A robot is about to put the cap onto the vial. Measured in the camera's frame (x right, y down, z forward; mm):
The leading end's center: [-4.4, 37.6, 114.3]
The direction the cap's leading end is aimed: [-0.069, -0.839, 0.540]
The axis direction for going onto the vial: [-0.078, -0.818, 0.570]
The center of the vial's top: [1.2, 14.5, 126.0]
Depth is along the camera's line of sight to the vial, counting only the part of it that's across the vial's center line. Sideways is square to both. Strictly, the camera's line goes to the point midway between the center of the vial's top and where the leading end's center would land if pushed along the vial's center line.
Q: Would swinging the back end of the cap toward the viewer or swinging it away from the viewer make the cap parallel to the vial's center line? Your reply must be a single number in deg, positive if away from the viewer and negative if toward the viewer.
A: -2

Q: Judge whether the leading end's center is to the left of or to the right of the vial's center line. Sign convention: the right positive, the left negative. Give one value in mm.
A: -7.6

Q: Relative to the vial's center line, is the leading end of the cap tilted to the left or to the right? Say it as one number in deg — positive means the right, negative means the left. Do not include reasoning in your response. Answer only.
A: 1

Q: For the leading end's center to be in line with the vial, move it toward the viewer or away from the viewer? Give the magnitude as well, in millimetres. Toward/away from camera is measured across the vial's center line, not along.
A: toward, 3.5 mm
